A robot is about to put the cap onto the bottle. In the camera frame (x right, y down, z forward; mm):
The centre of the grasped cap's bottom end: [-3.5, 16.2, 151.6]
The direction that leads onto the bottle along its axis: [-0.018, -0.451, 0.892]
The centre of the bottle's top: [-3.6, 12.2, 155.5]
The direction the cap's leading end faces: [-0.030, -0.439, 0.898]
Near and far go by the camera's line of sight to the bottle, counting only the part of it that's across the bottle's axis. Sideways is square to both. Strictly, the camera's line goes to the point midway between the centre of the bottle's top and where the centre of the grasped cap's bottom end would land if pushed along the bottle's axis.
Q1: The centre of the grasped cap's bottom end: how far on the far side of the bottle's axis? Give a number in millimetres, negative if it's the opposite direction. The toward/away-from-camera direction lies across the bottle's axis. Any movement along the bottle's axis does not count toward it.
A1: 2
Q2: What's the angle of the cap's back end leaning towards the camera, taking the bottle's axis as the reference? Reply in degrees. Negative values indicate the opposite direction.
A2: 1
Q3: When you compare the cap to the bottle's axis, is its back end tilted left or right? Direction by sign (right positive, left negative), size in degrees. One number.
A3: 1
